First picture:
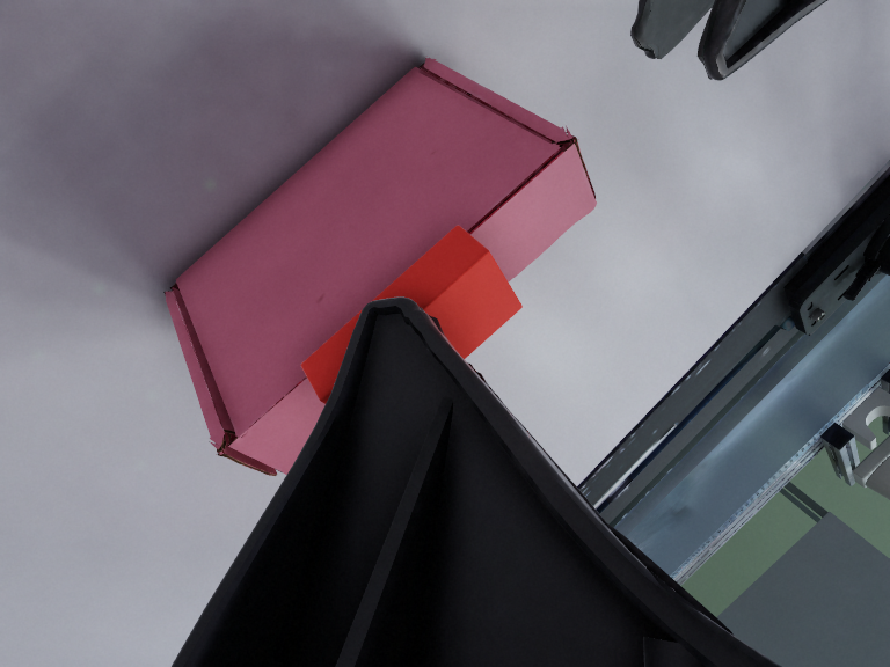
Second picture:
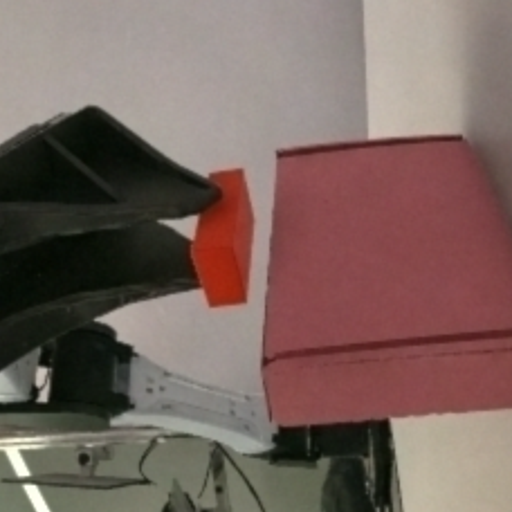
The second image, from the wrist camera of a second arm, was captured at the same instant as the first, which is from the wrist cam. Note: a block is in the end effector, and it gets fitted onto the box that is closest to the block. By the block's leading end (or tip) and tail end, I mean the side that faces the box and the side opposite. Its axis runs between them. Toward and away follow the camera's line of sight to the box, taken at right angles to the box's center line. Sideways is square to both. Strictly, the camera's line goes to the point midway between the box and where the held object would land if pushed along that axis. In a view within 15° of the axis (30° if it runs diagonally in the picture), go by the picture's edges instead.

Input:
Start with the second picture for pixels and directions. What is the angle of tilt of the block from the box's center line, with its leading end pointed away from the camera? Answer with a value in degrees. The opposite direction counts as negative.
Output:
-2
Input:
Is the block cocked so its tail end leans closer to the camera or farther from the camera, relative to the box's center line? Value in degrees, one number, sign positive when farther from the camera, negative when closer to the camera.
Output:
+2
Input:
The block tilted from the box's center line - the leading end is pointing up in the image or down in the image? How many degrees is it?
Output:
Up, 3°
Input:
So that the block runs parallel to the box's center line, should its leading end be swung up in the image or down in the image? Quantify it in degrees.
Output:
Down, 3°
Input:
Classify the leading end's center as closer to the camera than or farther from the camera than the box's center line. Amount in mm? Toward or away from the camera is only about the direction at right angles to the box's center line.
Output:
Closer, 4 mm
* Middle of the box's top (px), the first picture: (423, 317)
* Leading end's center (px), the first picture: (403, 319)
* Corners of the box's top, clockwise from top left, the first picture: (224, 448), (575, 135), (599, 202), (289, 477)
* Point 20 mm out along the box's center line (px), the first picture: (459, 358)
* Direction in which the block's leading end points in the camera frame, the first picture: [-0.51, -0.57, 0.64]
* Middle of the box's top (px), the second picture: (273, 264)
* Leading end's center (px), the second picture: (245, 231)
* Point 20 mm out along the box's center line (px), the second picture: (217, 268)
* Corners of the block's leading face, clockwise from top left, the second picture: (243, 166), (255, 220), (247, 304), (232, 245)
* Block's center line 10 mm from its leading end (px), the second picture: (217, 235)
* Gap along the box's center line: 9 mm
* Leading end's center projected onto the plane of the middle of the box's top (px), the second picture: (270, 229)
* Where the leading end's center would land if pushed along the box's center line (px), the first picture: (389, 302)
